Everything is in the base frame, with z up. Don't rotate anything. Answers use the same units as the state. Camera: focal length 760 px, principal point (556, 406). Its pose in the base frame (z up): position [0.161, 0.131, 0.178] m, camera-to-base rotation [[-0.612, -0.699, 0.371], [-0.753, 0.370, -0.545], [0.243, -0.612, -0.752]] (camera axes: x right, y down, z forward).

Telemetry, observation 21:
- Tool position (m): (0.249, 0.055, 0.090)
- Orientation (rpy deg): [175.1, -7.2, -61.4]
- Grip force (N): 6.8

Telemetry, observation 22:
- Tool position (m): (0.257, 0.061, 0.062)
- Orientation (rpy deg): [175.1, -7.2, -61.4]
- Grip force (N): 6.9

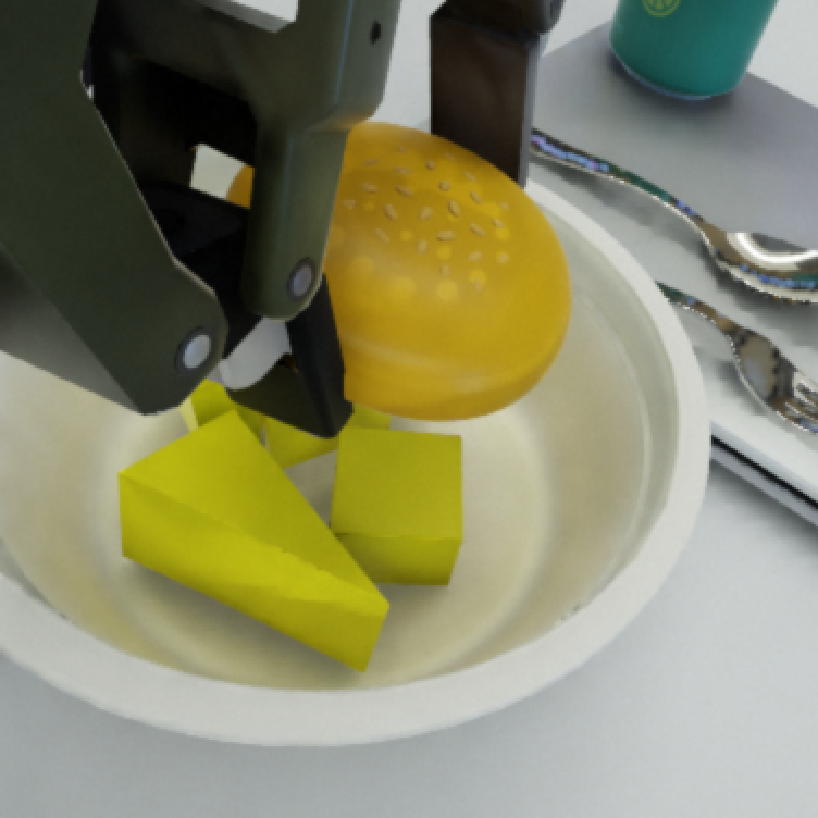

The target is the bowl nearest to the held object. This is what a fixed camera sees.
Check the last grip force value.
6.9 N
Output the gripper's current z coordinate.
0.062 m
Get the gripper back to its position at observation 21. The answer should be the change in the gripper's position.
(-0.008, -0.006, 0.028)
